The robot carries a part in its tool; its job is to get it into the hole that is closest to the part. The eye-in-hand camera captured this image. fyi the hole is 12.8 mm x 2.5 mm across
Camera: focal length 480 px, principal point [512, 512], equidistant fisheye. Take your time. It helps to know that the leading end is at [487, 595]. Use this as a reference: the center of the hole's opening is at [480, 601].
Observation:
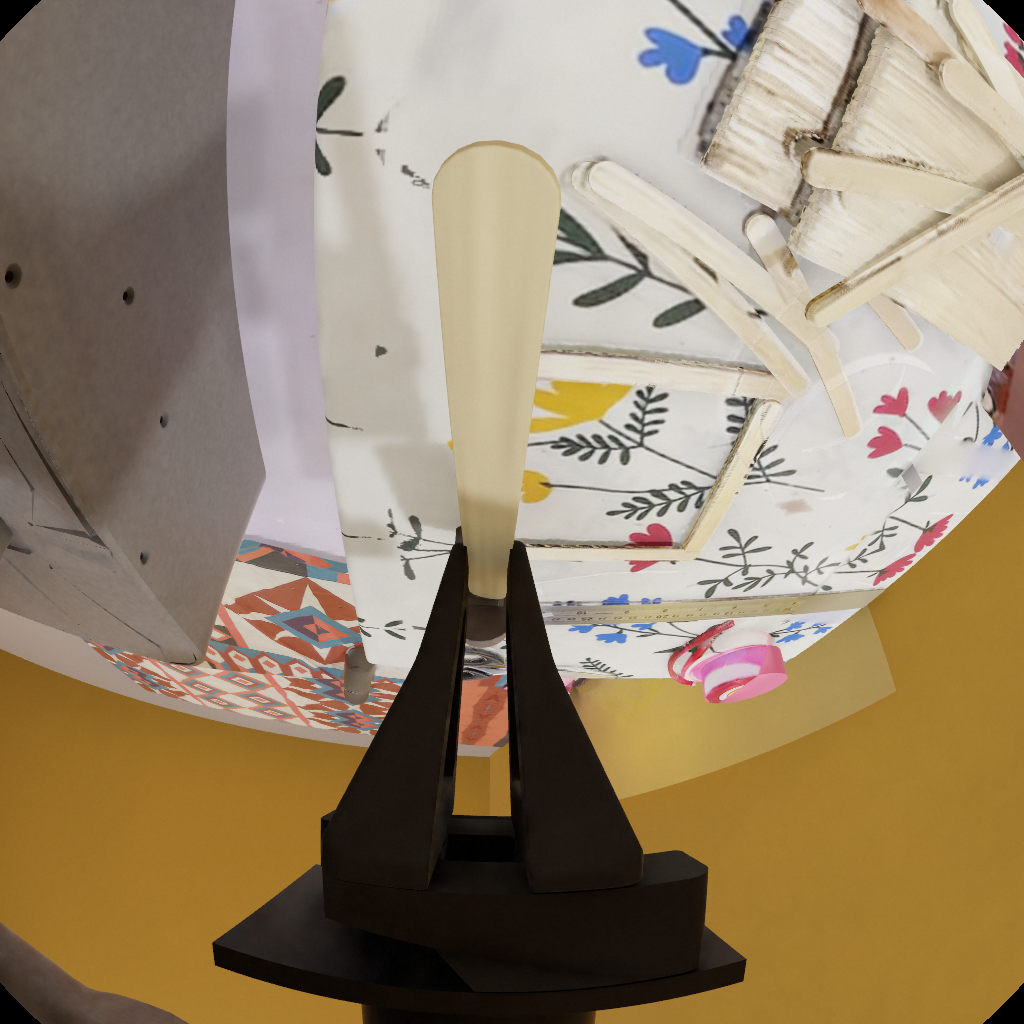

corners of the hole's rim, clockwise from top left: [461, 596], [499, 598], [499, 605], [460, 603]
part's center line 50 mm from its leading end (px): [487, 538]
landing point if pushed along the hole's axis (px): [487, 596]
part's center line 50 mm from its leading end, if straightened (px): [487, 562]
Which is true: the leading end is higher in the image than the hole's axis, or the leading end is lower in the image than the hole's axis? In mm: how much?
higher, 1.6 mm
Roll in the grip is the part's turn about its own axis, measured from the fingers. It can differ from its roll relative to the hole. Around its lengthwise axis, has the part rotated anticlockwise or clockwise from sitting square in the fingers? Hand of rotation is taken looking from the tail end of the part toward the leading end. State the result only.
clockwise
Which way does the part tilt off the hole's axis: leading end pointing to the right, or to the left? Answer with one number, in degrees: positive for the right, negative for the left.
0
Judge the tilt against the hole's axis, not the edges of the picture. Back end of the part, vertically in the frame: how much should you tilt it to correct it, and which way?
7°, down
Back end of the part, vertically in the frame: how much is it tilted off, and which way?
7°, up
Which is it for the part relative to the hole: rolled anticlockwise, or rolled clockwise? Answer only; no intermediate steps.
clockwise
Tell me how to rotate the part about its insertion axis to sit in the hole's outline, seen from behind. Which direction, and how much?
Counterclockwise, 8 degrees
